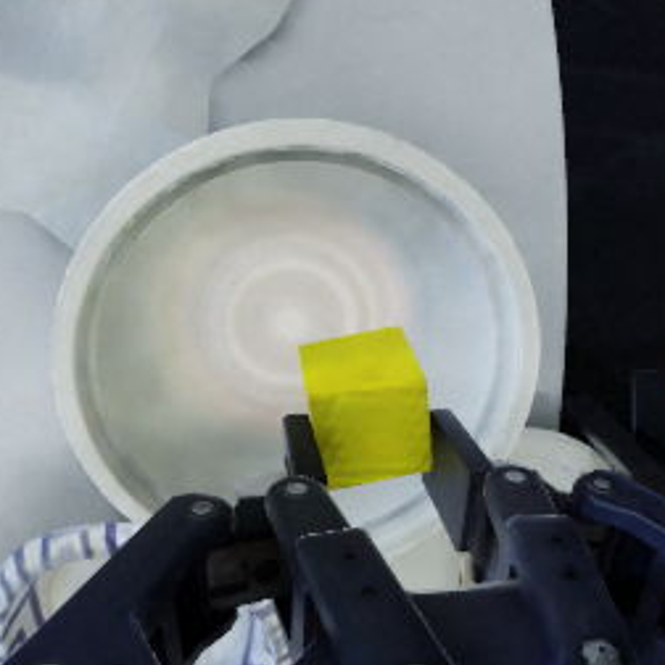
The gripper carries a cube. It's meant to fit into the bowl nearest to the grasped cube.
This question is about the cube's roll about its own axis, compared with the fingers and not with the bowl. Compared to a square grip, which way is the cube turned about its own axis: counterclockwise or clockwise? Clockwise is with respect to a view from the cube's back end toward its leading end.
counterclockwise
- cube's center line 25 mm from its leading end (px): (371, 429)
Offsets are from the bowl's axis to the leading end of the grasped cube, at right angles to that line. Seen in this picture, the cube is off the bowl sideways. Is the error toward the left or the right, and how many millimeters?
Toward the right, 15.1 mm
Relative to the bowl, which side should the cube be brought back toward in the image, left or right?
Left
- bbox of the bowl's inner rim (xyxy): [77, 148, 517, 556]
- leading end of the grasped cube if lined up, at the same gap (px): (306, 397)
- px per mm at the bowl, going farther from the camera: 3.0
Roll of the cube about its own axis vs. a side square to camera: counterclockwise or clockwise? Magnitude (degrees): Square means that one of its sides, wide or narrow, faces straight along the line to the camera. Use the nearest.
clockwise, 7°
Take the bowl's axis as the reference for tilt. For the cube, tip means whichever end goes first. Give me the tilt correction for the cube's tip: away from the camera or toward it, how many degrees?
Away from the camera, 7°
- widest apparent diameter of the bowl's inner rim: 441 px
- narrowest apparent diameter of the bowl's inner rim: 408 px
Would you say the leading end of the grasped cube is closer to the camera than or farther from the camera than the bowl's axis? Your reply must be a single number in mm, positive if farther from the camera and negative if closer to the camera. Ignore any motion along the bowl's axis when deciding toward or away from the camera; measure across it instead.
-1.3
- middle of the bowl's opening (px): (303, 378)
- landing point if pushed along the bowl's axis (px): (349, 361)
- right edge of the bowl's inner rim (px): (516, 315)
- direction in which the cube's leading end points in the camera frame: [0.00, -0.55, 0.84]
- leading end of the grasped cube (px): (356, 378)
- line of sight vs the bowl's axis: 24°
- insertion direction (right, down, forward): [0.01, -0.44, 0.90]
